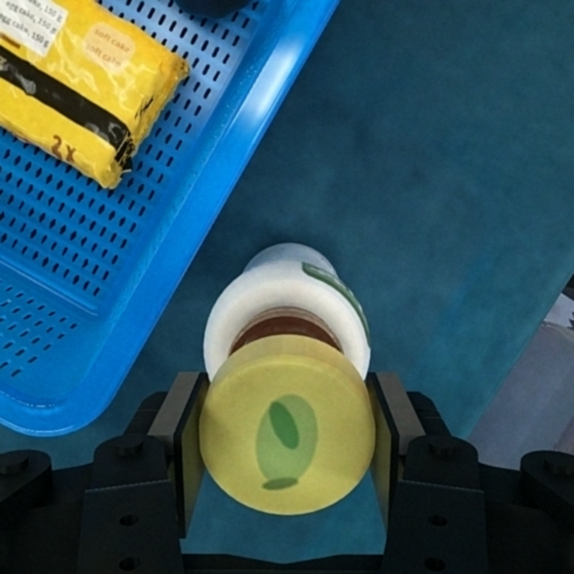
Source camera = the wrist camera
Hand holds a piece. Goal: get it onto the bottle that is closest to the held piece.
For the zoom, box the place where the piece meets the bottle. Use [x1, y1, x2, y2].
[120, 270, 390, 540]
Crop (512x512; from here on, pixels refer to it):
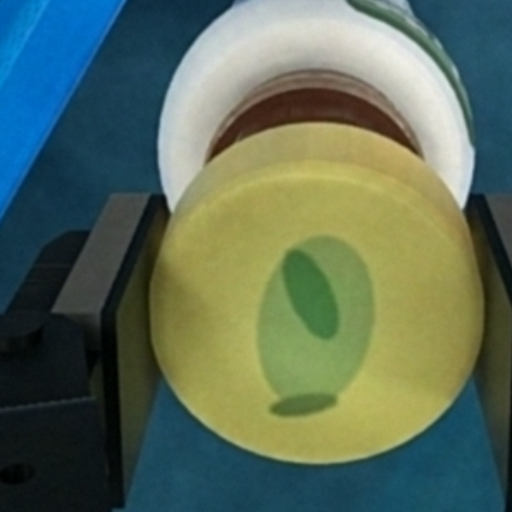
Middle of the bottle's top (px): [313, 216]
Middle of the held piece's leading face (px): [318, 263]
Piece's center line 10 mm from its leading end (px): [316, 301]
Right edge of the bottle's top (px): [418, 216]
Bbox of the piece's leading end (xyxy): [164, 119, 471, 396]
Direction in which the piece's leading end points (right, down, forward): [0.02, -0.28, 0.96]
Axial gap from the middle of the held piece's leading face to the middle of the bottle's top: 38.3 mm
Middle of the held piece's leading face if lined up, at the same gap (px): [309, 296]
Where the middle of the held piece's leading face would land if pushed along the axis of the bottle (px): [320, 189]
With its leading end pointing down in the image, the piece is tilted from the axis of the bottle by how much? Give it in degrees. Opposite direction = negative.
-10
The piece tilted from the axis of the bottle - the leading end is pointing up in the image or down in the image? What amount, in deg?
10° up
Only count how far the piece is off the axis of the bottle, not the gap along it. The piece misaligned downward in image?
No
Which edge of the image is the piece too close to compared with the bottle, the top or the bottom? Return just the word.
top
